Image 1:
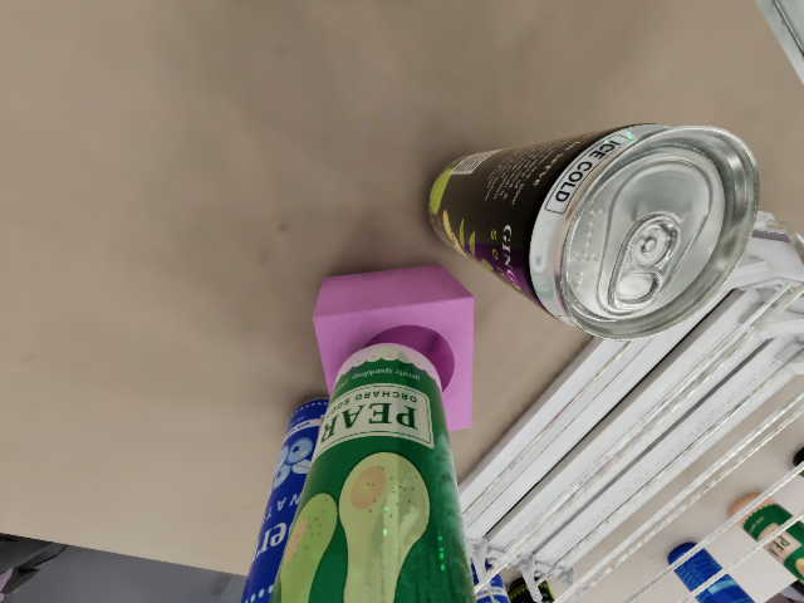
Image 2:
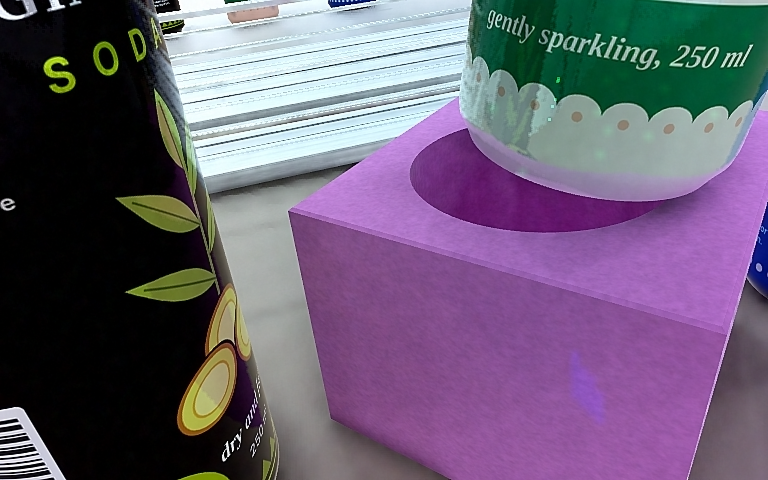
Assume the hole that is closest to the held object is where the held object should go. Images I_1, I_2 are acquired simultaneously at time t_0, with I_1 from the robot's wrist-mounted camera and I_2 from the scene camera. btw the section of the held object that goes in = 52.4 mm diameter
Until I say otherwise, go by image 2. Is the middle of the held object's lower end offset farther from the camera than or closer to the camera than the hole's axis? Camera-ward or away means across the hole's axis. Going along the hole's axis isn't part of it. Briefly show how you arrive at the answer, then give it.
Image 2: leading end at (584, 143), hole at (536, 165)
Image 1: leading end at (388, 380), hole at (405, 370)
Let g be the gap along the axis, d the offset away from image 2's camera, and s the offset to the right in image 2
s ≈ 9.2 mm
In image 2 it looks 4.4 mm out along the axis: 0.9 g + 0.43 d - 0.02 s = 4.4
In image 1 it looks 2.5 mm out along the axis: 0.59 g + 0.8 d + 0.14 s = 2.5
Solving: g = 6.7 mm, d = -3.5 mm
Final answer: closer
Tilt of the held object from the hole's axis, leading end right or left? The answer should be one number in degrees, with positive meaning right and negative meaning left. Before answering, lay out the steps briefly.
Leading end at (584, 143)
20 mm back along its center line: (612, 43)
If it were straight, that would be at (593, 42)
The difference has a component of 18.5 px right
At about 5.83 px/mm, that's 18.5 / 5.83 = 3.2 mm
Its back end leans asin(3.2 / 20) = 9° that way, so its leading end points left
Final answer: -9
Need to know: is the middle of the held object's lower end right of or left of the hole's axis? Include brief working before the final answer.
Leading end at (584, 143), hole at (536, 165)
Gap along the axis ≈ 6.7 mm
Pushed straight in, it lands at (581, 174)
Its miss has a component of 45.5 px right
Scale that way ≈ 4.93 px/mm
Offset = 45.5 / 4.93 = 9.2 mm
Final answer: right
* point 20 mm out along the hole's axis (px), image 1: (412, 394)
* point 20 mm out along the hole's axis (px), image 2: (541, 73)
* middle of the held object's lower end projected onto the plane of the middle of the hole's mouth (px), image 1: (387, 372)
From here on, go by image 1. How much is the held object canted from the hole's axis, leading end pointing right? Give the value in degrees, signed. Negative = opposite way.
9
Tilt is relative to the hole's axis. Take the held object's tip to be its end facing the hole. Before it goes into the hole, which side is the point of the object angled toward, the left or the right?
It's angled toward the right.
